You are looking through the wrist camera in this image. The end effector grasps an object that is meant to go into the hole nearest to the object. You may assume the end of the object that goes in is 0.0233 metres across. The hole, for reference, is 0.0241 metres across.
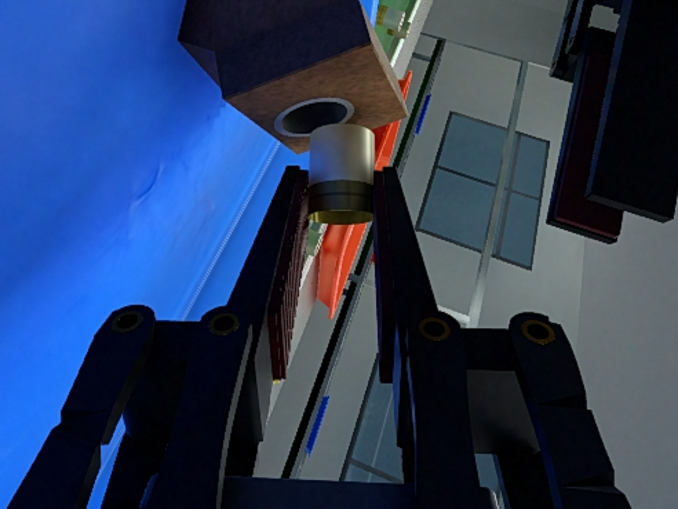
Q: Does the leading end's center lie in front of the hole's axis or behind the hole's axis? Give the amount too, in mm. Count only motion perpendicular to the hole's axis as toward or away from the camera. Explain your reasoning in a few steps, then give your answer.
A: Leading end at (342,135), hole at (314,118)
Gap along the axis ≈ 6.5 mm
Pushed straight in, it lands at (338,119)
Its miss has a component of 7.0 px away from the viewer
Scale that way ≈ 1.17 px/mm
Offset = 7.0 / 1.17 = 6.0 mm
So: Behind, 6.0 mm
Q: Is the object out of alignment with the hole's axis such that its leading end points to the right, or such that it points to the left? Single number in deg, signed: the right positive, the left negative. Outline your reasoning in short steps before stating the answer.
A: Leading end at (342,135)
30 mm back along its center line: (342,217)
If it were straight, that would be at (362,215)
The difference has a component of 20.2 px to the left
At about 2.95 px/mm, that's 20.2 / 2.95 = 6.8 mm
Its back end leans asin(6.8 / 30) = 13° that way, so its leading end points to the right
So: +13
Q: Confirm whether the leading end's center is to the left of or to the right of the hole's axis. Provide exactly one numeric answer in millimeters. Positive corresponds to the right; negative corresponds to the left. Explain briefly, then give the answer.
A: Leading end at (342,135), hole at (314,118)
Gap along the axis ≈ 6.5 mm
Pushed straight in, it lands at (338,119)
Its miss has a component of 22.8 px to the right
Scale that way ≈ 2.78 px/mm
Offset = 22.8 / 2.78 = 8.2 mm
So: +8.2
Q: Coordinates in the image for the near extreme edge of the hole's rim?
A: (309,103)
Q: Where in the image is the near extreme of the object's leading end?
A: (339,122)
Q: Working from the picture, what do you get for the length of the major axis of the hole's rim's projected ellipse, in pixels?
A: 68 px
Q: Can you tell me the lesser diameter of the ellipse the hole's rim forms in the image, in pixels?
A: 29 px
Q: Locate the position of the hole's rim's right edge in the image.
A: (347,110)
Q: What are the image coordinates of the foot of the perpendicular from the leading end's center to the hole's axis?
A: (318,134)
